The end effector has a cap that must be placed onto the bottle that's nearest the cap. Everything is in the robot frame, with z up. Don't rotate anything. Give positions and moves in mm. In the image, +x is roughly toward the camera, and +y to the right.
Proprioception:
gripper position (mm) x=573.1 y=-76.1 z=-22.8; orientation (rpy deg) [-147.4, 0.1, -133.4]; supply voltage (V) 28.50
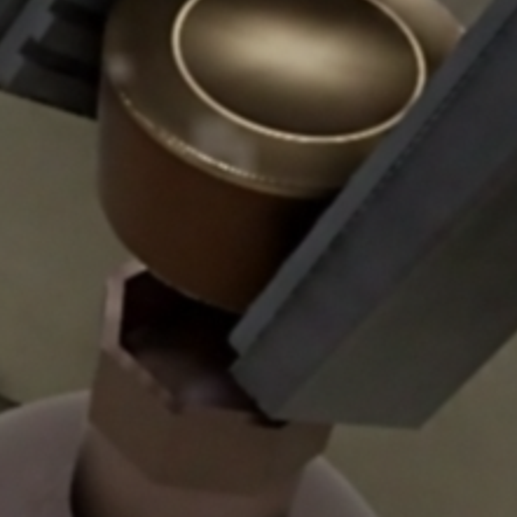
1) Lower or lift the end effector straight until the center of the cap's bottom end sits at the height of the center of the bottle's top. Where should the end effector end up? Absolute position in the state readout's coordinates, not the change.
x=573.1 y=-76.1 z=-40.5

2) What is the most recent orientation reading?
[-147.4, 0.1, -133.4]
